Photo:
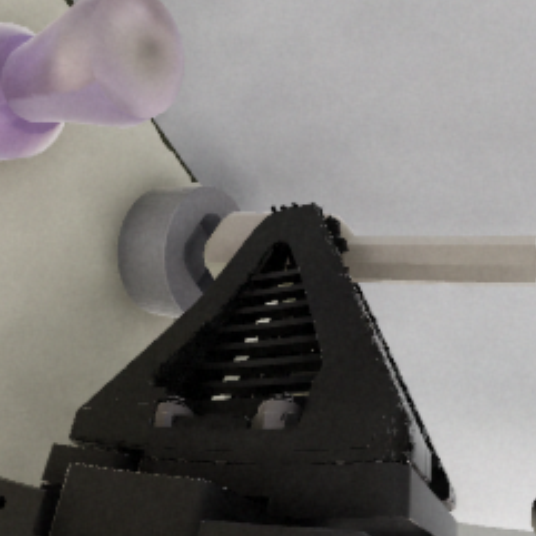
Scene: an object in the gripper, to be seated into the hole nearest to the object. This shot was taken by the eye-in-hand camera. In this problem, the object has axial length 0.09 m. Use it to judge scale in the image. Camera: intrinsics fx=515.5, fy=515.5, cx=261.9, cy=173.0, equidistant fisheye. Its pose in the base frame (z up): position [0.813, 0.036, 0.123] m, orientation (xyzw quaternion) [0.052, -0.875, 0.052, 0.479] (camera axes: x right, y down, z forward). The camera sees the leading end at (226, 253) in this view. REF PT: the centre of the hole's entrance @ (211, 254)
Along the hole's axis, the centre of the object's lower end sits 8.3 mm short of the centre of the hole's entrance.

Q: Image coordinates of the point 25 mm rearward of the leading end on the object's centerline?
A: (297, 257)

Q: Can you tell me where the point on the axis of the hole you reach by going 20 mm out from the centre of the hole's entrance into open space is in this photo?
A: (263, 257)

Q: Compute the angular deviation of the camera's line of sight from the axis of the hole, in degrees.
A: 52

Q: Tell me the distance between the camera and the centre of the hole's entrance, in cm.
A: 16.7 cm

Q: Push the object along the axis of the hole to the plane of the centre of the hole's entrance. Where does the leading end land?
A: (205, 252)

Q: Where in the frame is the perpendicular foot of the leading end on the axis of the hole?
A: (231, 255)

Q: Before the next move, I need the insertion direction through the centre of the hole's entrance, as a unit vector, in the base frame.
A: [0.00, 0.00, -1.00]

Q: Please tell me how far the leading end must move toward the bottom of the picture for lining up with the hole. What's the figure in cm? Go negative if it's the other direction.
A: 0.0

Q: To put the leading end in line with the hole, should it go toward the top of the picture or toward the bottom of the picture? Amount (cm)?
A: 0.0 cm

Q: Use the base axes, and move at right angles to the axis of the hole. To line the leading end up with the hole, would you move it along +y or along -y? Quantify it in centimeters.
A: 0.0 cm

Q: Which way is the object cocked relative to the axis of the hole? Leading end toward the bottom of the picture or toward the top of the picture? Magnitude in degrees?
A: 0°

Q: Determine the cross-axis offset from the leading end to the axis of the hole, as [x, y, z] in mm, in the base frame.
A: [-2.8, 0.5, 0.0]

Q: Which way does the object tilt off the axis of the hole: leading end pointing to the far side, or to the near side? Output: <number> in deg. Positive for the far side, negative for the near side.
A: 1

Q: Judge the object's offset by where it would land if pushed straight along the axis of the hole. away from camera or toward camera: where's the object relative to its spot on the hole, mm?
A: toward camera, 3 mm

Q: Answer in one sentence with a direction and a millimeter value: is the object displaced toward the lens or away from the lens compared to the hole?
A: It is displaced 3 mm toward the lens.

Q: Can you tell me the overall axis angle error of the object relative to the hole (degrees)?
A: 1
